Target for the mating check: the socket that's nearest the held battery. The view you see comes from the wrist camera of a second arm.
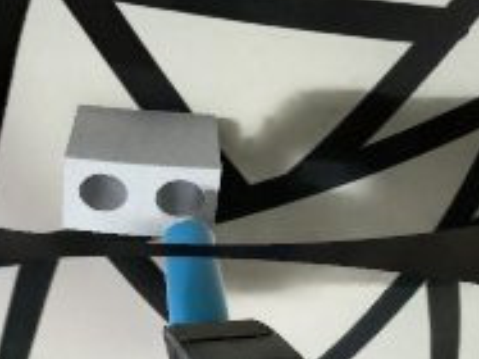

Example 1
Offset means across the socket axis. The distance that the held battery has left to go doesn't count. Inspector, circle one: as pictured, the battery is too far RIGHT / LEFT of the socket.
Right
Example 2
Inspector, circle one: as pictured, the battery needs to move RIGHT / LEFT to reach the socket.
Left
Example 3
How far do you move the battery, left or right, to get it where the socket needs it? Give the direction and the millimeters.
3 mm left
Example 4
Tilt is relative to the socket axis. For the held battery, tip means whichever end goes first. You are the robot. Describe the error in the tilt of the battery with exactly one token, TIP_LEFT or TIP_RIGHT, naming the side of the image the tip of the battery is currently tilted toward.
TIP_LEFT
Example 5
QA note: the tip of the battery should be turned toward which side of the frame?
Right
